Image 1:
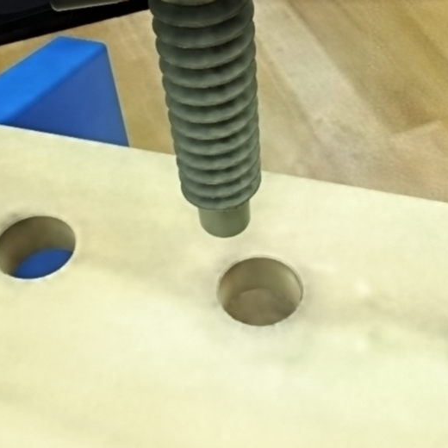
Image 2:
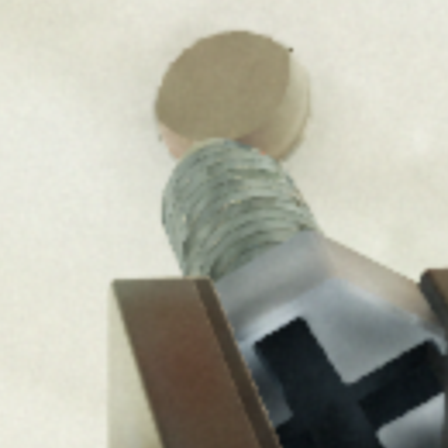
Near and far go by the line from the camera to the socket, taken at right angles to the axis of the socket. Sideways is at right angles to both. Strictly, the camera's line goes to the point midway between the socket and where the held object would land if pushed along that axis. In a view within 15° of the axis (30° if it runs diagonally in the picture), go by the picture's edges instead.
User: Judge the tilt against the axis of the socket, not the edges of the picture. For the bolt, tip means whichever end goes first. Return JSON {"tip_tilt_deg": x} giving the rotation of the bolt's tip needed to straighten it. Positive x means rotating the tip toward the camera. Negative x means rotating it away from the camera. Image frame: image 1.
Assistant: {"tip_tilt_deg": -2}
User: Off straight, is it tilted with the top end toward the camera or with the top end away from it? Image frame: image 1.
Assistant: Top away
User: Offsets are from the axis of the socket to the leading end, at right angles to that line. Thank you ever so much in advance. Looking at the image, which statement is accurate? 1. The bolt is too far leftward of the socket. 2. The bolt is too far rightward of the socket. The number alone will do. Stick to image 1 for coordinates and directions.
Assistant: 1
